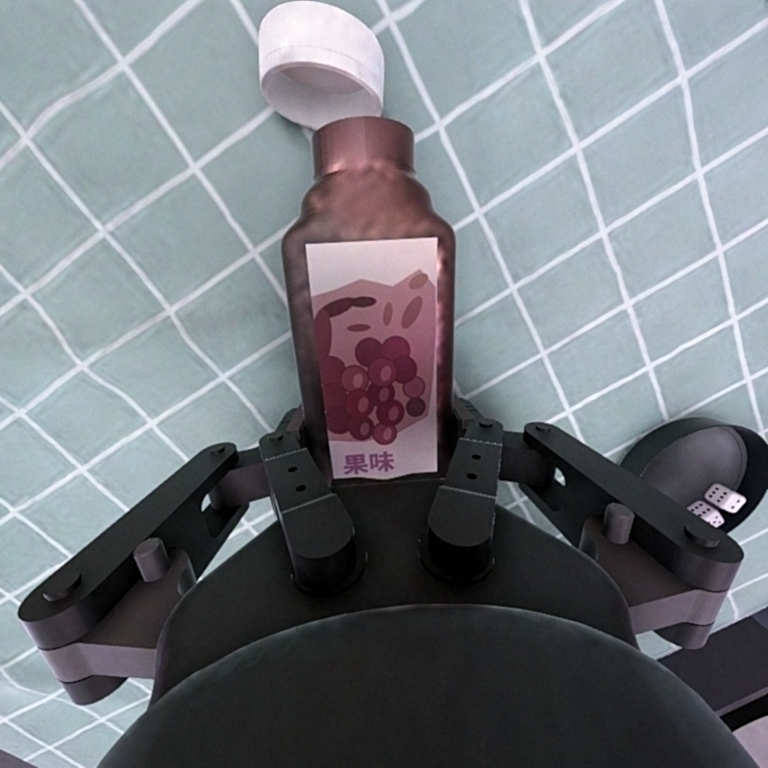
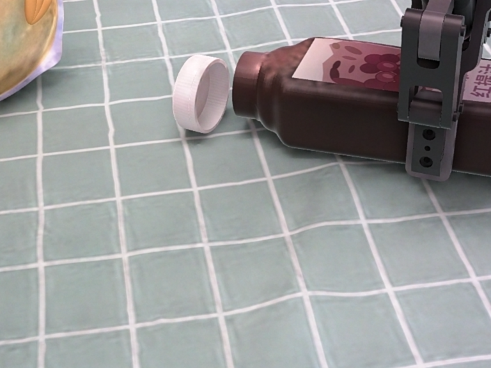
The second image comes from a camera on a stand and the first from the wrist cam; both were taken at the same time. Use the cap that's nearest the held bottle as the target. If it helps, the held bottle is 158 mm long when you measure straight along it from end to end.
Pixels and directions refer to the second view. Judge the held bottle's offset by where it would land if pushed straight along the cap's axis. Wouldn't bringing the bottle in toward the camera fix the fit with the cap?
Yes
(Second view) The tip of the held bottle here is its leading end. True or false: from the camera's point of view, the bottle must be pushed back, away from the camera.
False
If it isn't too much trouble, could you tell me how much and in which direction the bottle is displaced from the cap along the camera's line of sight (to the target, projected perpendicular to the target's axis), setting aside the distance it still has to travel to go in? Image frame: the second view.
10 mm away from the camera
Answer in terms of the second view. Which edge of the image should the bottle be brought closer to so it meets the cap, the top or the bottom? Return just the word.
bottom
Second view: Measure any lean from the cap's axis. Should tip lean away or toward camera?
away
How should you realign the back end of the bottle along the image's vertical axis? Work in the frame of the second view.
Tilt it down
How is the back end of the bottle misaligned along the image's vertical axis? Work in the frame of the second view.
Tilted up
